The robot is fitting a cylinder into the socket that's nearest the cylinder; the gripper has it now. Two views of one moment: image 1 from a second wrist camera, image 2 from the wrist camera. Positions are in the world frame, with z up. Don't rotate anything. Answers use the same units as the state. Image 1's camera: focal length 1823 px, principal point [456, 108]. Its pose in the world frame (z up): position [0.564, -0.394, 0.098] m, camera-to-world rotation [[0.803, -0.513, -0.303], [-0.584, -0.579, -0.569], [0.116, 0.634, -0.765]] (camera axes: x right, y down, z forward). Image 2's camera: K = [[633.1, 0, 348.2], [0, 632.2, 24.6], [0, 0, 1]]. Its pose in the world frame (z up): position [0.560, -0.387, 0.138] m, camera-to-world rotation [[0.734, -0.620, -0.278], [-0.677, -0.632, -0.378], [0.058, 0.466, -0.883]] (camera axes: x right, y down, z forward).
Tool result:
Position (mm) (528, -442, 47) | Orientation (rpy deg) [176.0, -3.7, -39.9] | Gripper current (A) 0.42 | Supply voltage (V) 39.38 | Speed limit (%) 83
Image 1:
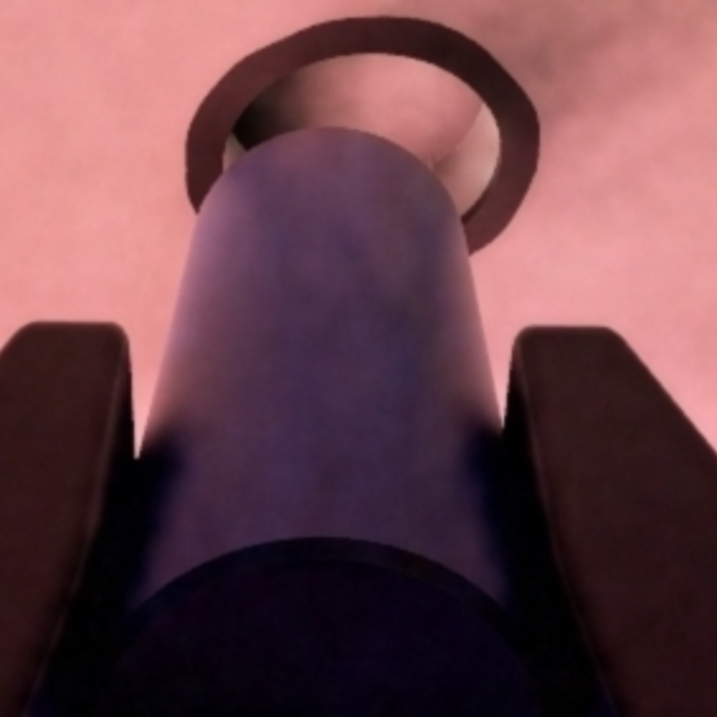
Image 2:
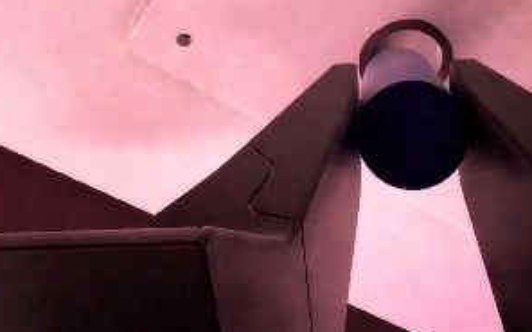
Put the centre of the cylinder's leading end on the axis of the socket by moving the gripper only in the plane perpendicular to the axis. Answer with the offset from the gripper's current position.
(2, -1, 0)
